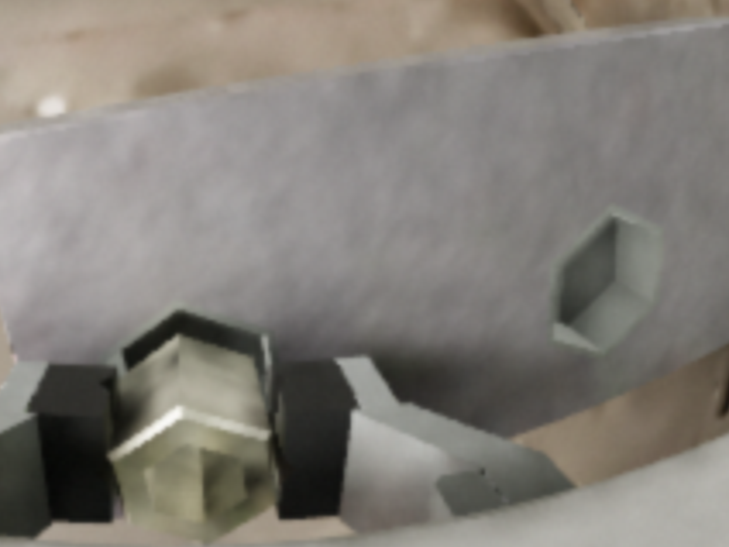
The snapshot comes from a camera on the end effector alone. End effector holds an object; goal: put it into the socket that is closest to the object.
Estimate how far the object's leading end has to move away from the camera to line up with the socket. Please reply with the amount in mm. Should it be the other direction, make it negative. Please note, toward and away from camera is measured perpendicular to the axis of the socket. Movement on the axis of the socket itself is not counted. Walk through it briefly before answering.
Leading end at [192, 400], socket at [193, 388]
Gap along the axis ≈ 0.6 mm
Pushed straight in, it lands at [192, 398]
Its miss has a component of 10.1 px away from the camera
Scale that way ≈ 5.23 px/mm
Offset = 10.1 / 5.23 = 1.9 mm
Answer: -1.9
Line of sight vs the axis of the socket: 31°
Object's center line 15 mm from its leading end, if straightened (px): [193, 456]
